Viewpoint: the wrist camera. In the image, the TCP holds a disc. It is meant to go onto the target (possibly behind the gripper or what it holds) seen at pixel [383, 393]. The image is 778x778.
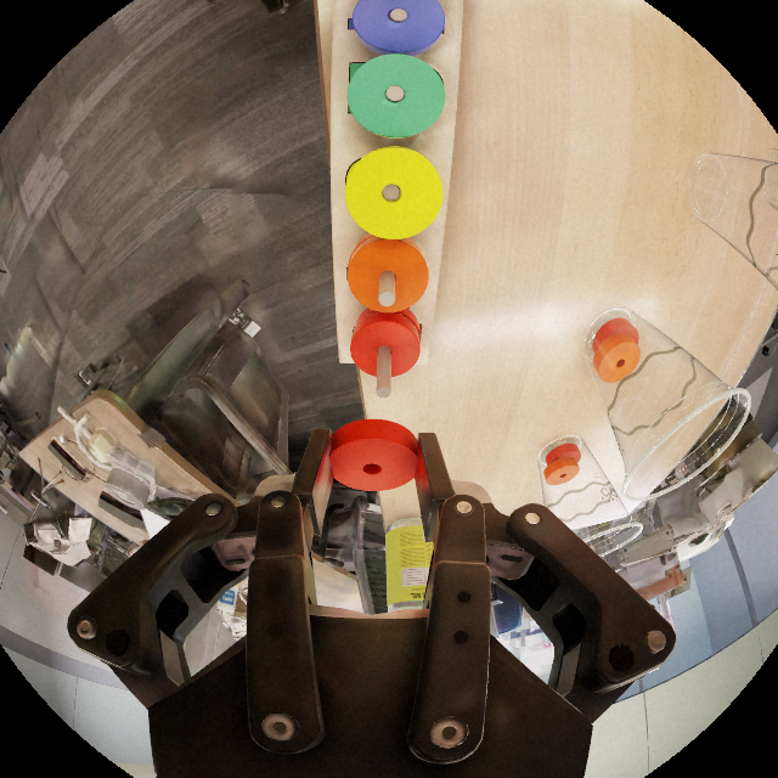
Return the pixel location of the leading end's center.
[373, 448]

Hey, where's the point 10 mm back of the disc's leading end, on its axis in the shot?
[373, 468]

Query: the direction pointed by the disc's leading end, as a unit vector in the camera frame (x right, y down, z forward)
[-0.02, -0.67, 0.75]

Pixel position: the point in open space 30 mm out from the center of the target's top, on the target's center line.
[383, 447]

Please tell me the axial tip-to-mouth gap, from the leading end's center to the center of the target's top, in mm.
24.5

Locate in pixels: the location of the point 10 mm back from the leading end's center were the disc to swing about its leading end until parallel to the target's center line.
[373, 468]

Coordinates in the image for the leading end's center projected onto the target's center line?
[383, 435]

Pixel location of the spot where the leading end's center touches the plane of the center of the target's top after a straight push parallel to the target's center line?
[375, 405]

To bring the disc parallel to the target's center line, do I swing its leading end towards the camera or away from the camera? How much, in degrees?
1° towards

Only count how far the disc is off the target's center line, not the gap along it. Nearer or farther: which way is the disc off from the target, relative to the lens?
Farther
